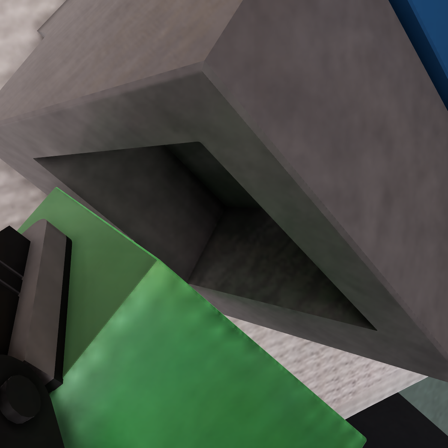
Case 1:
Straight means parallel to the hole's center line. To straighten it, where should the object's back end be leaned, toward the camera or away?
It should be leaned toward the camera.

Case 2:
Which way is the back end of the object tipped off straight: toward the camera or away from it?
The back end is tipped away from the camera.

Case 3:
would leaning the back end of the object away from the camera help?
no

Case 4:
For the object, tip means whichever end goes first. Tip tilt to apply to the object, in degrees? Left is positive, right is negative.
+10°

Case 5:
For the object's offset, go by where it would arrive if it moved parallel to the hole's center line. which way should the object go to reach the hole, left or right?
left

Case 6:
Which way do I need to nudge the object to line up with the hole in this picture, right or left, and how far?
Left, 6.4 mm
